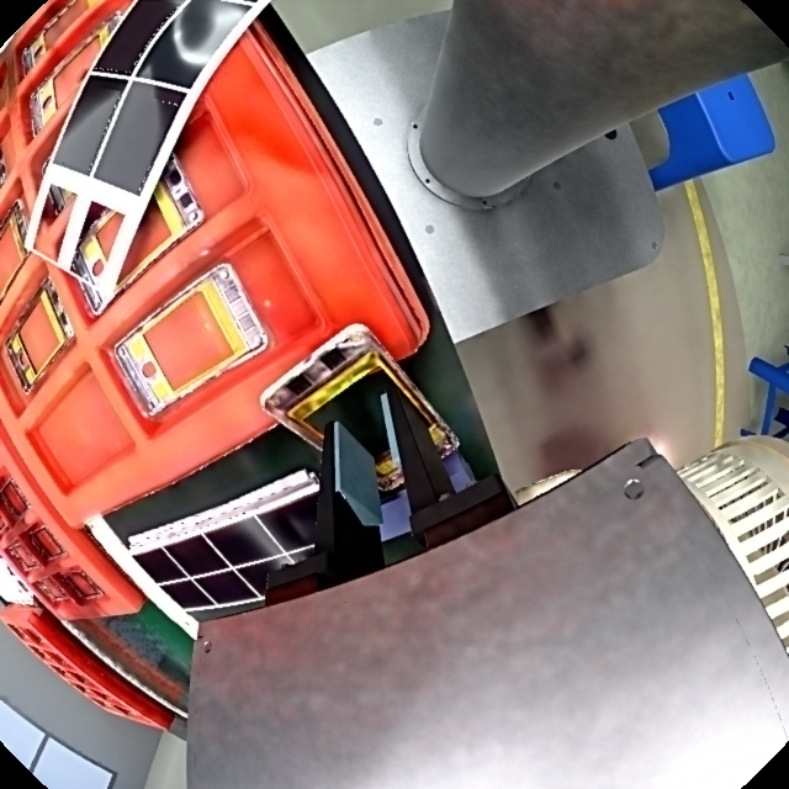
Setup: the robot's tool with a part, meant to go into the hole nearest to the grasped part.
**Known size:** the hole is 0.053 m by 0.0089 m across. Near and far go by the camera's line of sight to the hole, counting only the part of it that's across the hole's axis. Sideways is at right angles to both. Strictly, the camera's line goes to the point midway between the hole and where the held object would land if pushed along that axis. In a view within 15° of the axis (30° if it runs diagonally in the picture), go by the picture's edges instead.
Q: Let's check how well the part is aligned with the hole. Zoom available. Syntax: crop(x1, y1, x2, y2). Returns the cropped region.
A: crop(260, 280, 570, 590)
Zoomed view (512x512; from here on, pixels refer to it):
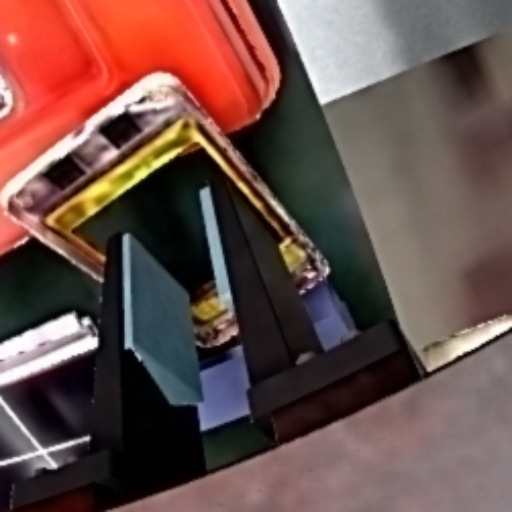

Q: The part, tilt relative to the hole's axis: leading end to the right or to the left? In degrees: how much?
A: 6 degrees right

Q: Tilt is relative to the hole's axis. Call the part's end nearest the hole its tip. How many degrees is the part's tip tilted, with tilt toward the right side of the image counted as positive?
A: 6°

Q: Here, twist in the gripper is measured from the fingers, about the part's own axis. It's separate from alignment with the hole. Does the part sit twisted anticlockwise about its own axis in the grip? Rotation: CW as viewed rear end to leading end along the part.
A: yes

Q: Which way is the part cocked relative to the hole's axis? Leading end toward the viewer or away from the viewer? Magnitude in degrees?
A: 2 degrees away

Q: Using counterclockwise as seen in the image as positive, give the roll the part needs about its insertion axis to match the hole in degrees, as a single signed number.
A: -7

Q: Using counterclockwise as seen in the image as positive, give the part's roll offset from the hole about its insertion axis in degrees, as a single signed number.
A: 7
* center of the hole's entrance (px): (220, 341)
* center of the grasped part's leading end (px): (267, 308)
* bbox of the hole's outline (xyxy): [153, 301, 294, 379]
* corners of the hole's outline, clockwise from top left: (153, 358), (287, 301), (294, 321), (156, 379)
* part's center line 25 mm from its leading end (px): (231, 276)
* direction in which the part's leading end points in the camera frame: [0.48, 0.52, 0.70]
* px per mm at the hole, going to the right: 2.9
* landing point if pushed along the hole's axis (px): (278, 321)
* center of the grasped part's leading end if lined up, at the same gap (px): (208, 328)
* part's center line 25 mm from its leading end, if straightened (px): (236, 268)
